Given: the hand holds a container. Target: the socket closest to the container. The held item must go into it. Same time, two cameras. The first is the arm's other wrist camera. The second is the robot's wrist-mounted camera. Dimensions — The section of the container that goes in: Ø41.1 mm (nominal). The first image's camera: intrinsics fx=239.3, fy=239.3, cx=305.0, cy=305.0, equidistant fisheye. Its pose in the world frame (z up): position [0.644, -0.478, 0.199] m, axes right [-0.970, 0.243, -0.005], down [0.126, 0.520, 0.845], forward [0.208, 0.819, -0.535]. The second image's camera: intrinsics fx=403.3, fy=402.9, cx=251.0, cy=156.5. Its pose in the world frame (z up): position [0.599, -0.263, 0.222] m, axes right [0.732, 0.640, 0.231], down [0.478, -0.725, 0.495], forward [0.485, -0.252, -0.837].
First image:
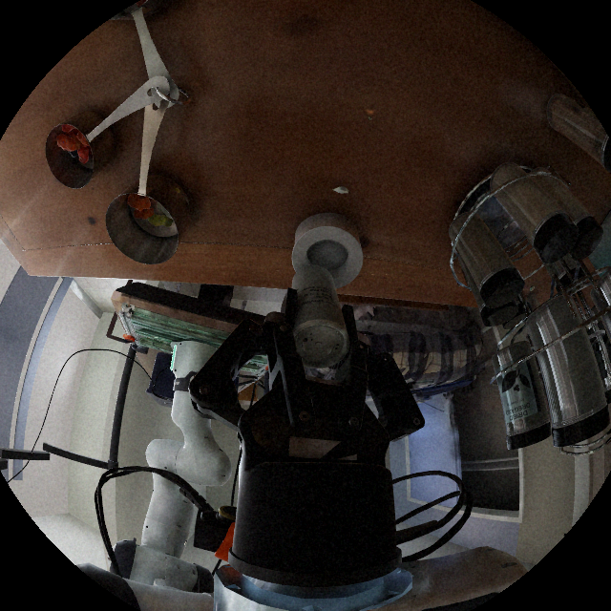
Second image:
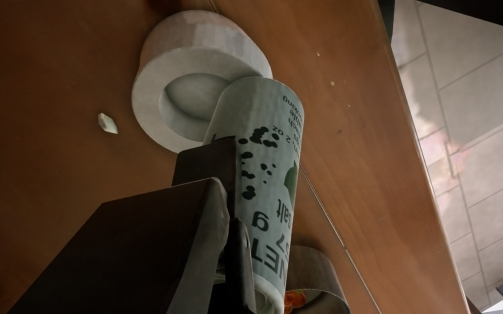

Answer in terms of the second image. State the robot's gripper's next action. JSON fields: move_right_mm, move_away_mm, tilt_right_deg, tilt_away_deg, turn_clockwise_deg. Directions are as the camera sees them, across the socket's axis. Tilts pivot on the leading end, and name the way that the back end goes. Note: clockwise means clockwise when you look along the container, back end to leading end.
{"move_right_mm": -27.2, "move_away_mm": 4.6, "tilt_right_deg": 9, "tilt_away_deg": 1, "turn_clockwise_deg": 0}
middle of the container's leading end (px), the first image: (312, 283)
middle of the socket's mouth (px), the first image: (327, 260)
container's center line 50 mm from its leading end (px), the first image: (315, 310)
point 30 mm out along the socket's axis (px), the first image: (327, 276)
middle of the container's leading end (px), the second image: (260, 112)
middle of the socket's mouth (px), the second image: (203, 110)
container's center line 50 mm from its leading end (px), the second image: (241, 192)
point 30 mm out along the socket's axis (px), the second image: (197, 154)
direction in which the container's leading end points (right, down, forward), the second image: [0.16, -0.69, 0.71]
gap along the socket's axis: 4.6 mm
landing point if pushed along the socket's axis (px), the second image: (260, 106)
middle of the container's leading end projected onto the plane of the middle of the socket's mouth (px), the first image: (313, 280)
